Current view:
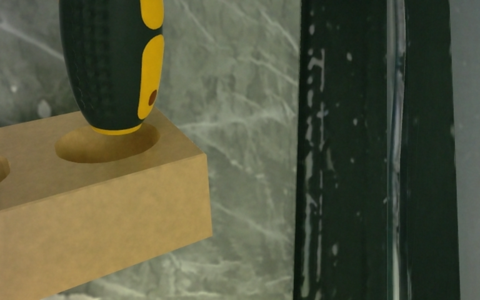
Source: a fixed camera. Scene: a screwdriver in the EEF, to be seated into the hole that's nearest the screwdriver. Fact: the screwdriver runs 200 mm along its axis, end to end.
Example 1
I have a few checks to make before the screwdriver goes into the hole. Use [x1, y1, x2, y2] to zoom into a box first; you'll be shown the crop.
[0, 0, 210, 210]
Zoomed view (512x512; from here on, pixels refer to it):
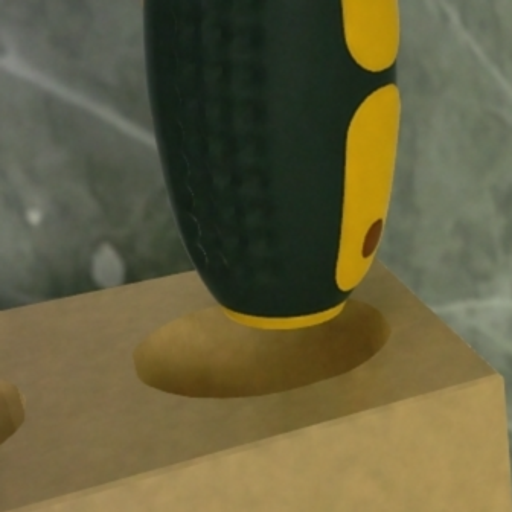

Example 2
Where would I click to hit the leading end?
[284, 307]

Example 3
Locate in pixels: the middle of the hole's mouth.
[263, 341]

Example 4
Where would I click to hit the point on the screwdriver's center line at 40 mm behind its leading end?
[273, 32]

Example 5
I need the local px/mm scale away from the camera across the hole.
2.9

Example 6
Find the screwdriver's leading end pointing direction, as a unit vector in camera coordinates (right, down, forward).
[-0.10, 0.87, 0.49]

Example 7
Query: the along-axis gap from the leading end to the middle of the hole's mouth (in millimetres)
4 mm

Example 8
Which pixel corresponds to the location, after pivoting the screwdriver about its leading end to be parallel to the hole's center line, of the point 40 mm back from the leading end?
[235, 29]

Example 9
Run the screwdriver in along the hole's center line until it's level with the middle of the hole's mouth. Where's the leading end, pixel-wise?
[288, 330]

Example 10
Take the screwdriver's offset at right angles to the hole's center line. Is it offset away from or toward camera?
Away

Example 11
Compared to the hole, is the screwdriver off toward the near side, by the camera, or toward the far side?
Toward the far side, 2 mm.

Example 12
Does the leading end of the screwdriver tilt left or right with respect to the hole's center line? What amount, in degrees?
Left, 7°

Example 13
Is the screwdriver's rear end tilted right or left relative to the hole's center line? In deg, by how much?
Right, 7°

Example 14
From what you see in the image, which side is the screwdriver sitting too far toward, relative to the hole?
The right

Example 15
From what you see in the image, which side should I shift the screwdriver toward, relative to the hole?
The left

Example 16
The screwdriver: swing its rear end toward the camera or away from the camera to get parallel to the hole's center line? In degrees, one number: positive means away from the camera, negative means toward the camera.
+4

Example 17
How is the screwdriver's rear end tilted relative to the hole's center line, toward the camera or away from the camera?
Toward
